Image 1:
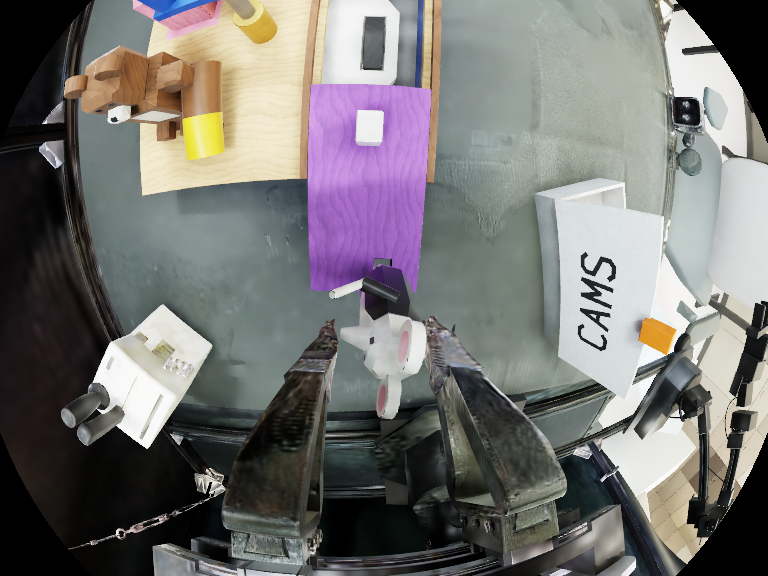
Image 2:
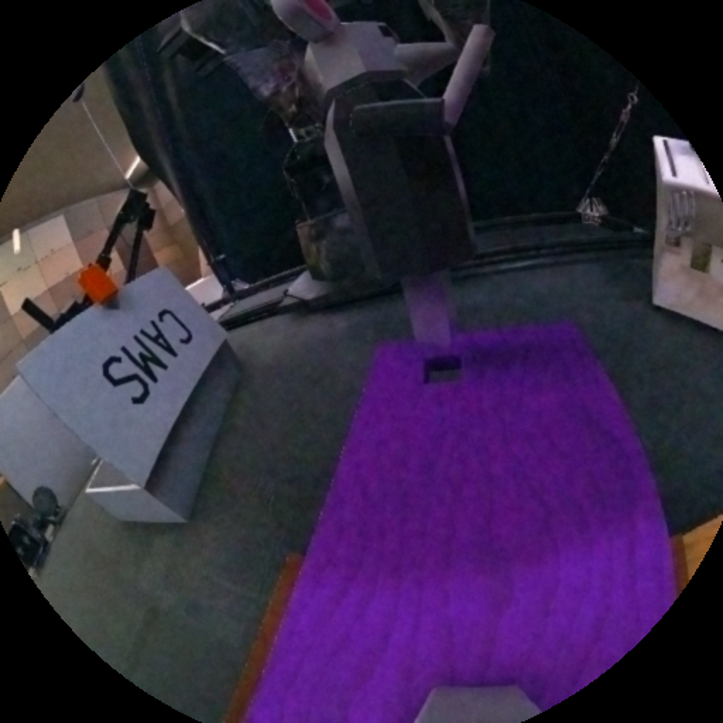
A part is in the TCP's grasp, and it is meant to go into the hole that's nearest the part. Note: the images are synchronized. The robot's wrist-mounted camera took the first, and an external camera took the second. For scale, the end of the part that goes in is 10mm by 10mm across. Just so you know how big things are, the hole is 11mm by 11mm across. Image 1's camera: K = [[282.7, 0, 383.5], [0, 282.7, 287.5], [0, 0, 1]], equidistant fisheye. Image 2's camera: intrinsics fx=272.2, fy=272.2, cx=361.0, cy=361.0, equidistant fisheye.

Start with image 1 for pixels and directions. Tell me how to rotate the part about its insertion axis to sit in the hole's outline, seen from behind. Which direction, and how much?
Counterclockwise, 12 degrees

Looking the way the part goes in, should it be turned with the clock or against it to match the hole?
Against it

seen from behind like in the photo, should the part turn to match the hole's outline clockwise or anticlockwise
anticlockwise

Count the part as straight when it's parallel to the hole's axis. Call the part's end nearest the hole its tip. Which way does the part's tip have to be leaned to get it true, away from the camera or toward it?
Away

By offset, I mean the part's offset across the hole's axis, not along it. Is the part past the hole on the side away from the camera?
No

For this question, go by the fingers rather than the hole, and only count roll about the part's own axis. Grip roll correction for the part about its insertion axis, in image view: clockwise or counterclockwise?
counterclockwise

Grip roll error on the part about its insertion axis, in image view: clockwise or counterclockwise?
clockwise
